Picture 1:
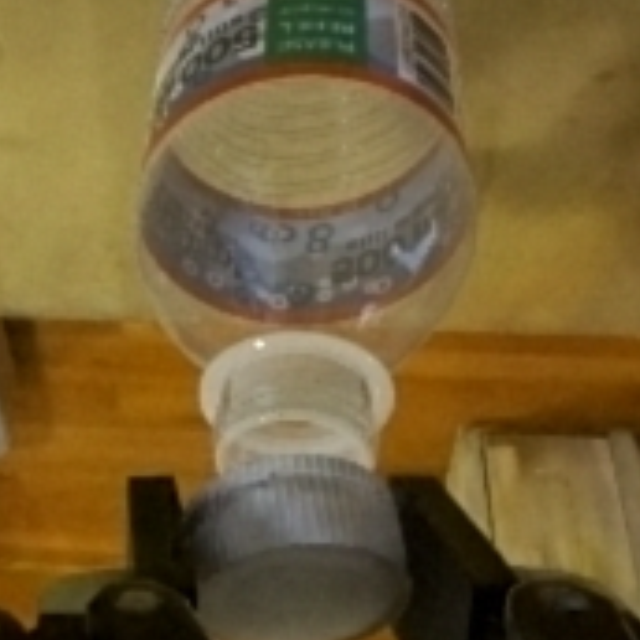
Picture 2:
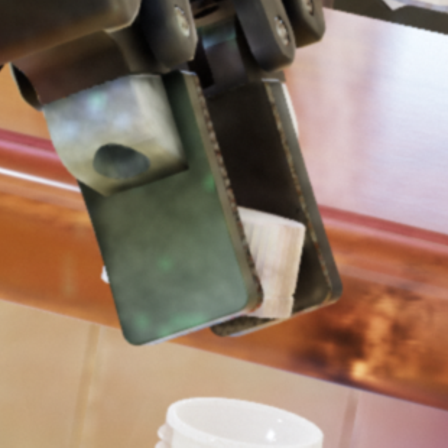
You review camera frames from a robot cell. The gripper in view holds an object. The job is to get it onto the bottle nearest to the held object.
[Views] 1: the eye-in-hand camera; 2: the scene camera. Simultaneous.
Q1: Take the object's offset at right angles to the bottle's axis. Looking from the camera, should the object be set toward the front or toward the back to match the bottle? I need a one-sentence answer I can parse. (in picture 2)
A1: It should be set toward the front.
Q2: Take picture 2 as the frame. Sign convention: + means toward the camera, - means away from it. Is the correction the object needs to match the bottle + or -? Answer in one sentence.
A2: The correction is +.
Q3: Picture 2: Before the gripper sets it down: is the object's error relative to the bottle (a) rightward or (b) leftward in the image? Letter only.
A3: b
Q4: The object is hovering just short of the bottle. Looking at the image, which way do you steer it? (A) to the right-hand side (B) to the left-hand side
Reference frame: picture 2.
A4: A
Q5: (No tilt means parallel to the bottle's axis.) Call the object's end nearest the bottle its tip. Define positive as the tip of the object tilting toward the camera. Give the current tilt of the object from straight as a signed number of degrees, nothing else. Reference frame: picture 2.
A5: 9
